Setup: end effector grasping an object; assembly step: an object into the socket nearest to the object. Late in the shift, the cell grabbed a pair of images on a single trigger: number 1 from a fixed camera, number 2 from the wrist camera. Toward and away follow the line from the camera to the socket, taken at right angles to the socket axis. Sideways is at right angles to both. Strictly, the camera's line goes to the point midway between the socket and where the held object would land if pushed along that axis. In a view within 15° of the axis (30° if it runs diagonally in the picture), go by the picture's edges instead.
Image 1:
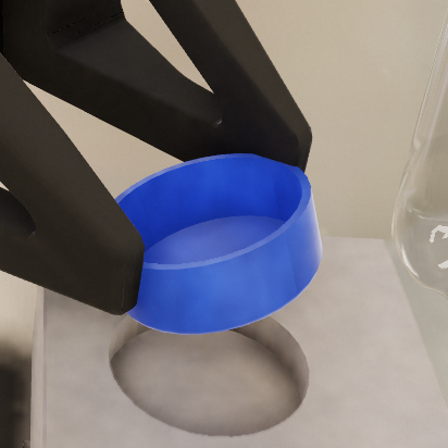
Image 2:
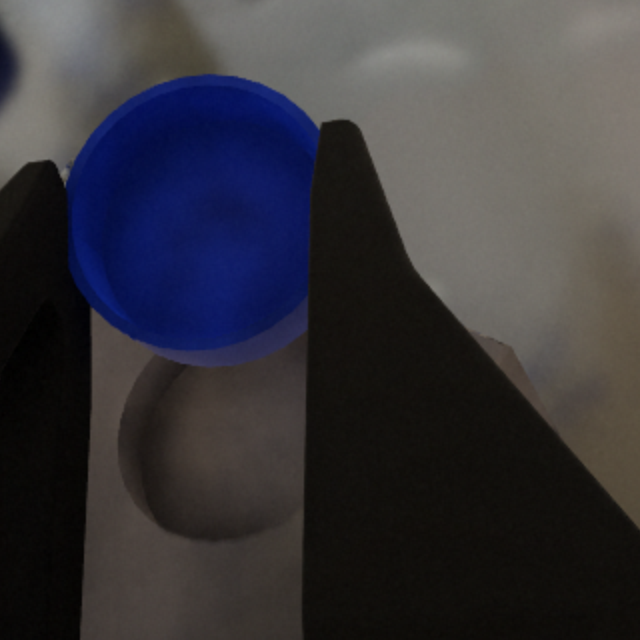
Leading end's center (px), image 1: (220, 274)
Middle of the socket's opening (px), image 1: (209, 360)
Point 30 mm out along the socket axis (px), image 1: (240, 206)
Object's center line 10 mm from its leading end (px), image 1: (204, 213)
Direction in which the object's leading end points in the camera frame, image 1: [0.21, 0.89, 0.40]
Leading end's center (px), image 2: (221, 238)
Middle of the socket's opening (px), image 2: (234, 416)
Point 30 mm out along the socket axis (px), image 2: (121, 292)
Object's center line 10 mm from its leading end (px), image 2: (200, 211)
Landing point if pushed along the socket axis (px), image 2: (309, 352)
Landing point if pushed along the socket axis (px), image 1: (193, 412)

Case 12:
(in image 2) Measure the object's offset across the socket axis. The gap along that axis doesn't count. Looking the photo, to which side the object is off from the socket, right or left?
Right

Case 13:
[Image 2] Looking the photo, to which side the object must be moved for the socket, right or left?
Left

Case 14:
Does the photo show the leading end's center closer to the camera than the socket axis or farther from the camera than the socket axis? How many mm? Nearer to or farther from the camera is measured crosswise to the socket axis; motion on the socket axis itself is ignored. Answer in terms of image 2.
0.0 mm

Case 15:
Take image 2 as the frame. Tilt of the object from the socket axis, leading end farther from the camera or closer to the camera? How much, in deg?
21.8° farther

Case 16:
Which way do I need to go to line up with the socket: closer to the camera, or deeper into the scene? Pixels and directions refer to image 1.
Deeper into the scene.
